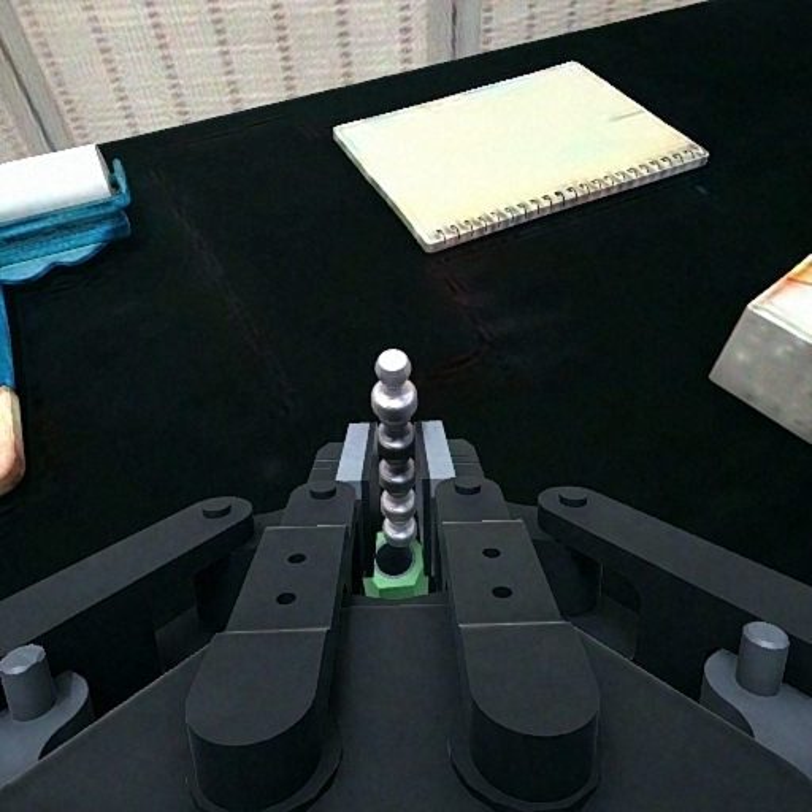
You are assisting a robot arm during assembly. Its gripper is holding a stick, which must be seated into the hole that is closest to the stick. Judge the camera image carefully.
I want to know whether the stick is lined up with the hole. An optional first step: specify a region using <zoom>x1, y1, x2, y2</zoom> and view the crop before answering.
<zoom>330, 460, 490, 620</zoom>
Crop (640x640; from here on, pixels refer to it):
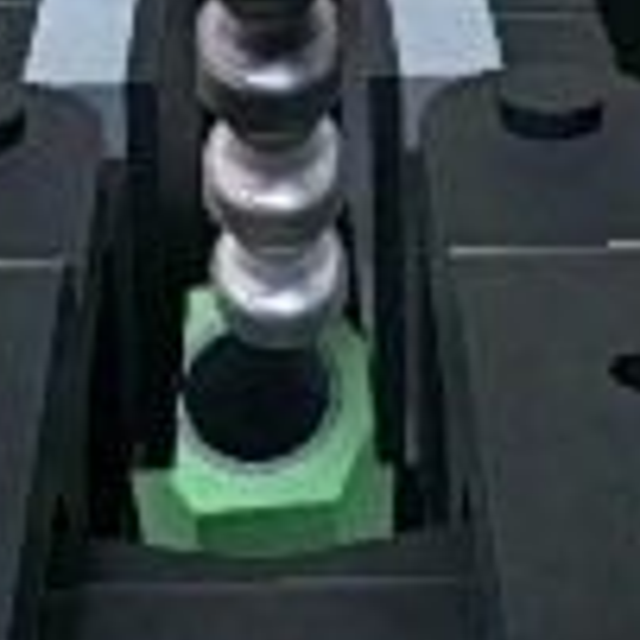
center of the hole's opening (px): [256, 392]
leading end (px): [280, 288]
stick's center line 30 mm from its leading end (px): [271, 83]
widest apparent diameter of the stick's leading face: 137 px
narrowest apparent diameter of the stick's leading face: 123 px
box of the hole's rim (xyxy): [183, 324, 329, 462]
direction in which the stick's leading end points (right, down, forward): [0.01, 0.63, 0.78]
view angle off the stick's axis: 28°
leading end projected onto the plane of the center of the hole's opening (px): [283, 327]
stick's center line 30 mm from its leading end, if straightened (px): [267, 90]
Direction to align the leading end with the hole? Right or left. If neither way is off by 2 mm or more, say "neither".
left
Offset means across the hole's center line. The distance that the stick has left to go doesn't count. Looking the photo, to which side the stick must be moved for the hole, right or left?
Left
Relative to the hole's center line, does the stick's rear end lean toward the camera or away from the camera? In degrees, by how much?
away, 1°
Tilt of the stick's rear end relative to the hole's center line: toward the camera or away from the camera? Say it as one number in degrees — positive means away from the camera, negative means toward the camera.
1
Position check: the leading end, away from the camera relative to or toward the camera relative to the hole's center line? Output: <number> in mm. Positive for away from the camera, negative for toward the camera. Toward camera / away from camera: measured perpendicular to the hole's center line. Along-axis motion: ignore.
5.4
